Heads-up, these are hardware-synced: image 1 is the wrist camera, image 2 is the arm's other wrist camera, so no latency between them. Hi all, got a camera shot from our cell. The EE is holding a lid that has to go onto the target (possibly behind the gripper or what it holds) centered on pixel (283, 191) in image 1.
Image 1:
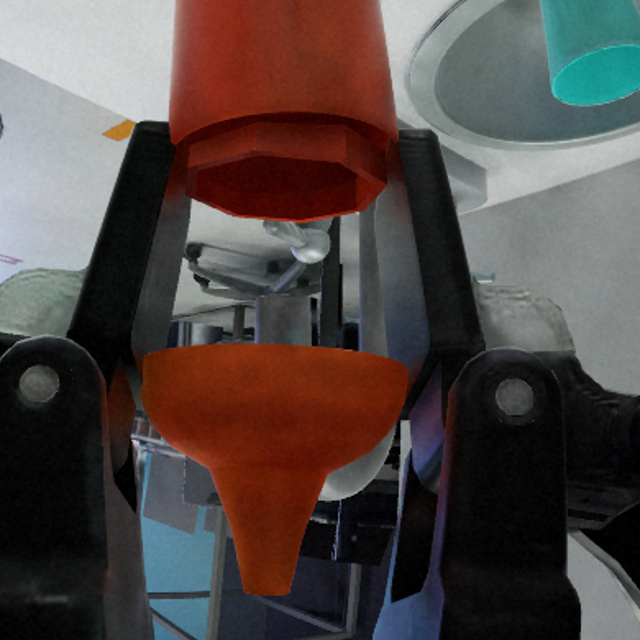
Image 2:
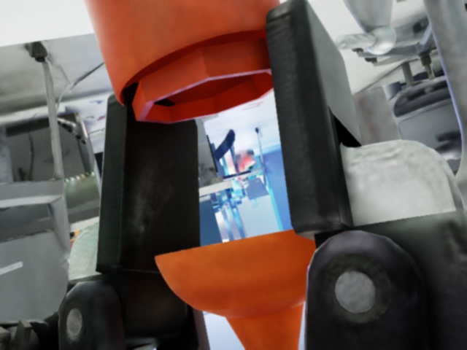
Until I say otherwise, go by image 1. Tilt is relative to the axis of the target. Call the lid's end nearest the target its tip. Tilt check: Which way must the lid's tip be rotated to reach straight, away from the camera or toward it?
The tip must be rotated 10° toward the camera.
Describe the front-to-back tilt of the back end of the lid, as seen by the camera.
Leaning toward the camera
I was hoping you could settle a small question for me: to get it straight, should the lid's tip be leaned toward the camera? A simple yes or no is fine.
Yes
